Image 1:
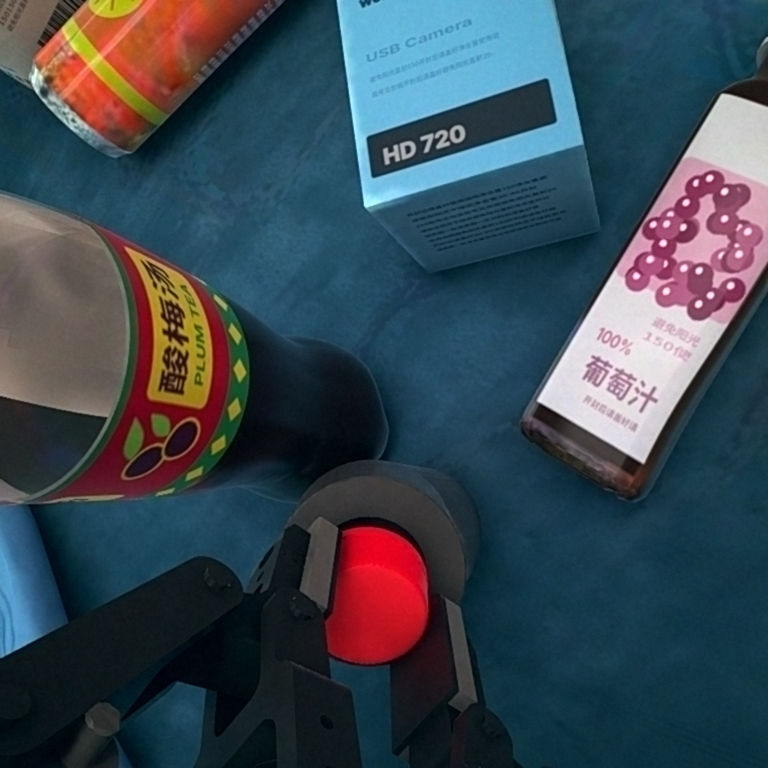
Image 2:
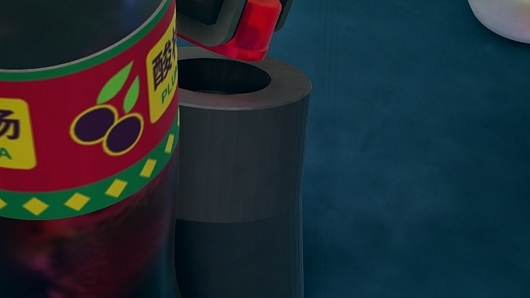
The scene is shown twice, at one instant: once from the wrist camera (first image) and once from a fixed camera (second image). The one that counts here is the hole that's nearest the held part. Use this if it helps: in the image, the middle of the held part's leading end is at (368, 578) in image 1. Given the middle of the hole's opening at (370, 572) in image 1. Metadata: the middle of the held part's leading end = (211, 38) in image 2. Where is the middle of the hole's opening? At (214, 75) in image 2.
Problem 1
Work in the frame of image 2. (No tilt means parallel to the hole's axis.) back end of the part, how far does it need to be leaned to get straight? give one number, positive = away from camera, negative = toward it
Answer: -2°

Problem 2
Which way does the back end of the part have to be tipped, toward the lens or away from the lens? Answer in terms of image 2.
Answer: Toward the lens

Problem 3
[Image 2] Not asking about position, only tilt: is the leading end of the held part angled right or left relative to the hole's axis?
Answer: Left

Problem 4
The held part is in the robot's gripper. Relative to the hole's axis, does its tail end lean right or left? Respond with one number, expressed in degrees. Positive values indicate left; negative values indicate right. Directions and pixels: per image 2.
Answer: -16
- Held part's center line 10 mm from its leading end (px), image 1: (366, 600)
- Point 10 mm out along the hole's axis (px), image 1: (369, 583)
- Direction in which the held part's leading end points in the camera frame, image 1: [0.02, -0.31, 0.95]
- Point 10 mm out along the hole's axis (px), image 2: (217, 41)
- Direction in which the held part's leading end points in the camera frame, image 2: [-0.35, 0.89, 0.28]
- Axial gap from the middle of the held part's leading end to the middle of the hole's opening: 10.9 mm
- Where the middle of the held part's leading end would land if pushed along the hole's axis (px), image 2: (209, 76)
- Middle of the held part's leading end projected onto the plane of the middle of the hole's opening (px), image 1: (368, 566)

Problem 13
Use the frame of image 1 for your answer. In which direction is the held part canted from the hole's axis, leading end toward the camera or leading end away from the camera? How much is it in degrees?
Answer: 16 deg toward

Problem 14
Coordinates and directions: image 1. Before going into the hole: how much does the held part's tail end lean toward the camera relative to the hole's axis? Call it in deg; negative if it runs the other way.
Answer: -16

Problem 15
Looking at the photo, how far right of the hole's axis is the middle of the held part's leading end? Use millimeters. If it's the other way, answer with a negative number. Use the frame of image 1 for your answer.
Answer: -0.4
